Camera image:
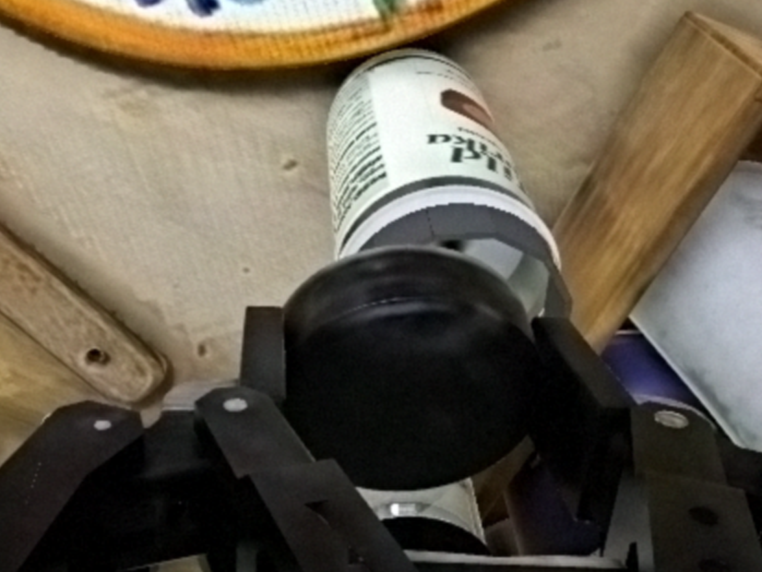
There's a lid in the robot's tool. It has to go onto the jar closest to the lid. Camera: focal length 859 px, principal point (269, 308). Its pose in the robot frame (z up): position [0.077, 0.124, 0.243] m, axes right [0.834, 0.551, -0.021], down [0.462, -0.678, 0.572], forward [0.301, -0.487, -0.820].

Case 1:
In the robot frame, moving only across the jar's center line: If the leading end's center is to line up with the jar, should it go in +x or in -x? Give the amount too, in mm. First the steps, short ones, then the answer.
Move right ≈ 12.1 mm, along [0.66, 0.75, 0.00]
Move away from the camera ≈ -0.1 mm, along [0.75, -0.66, 0.00]
x: 12.1 × 0.66 + -0.1 × 0.75 = 7.9 mm
So: 7.9 mm +x
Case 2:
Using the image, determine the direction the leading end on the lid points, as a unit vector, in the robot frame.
[-0.05, 0.05, -1.00]
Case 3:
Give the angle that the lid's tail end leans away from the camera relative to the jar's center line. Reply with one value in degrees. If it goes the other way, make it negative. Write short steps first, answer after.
If it were straight, the lid would be seen about 38° from end-on
It's seen about 42° from end-on
Its tail end leans 42 - 38 = 4° away from the camera, so its leading end points toward the camera
So: 4
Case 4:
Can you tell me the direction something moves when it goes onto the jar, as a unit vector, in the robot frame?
[0.00, 0.00, -1.00]
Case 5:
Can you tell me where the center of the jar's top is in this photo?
(457, 329)
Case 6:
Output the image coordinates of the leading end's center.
(398, 349)
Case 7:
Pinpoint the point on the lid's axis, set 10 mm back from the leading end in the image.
(404, 383)
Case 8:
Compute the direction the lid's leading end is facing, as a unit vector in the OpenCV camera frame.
[0.01, -0.62, 0.78]
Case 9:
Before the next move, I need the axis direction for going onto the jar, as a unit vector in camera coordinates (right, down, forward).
[0.02, -0.57, 0.82]
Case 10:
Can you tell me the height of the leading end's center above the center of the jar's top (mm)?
2.5
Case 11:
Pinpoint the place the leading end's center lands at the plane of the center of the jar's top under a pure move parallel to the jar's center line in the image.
(397, 341)
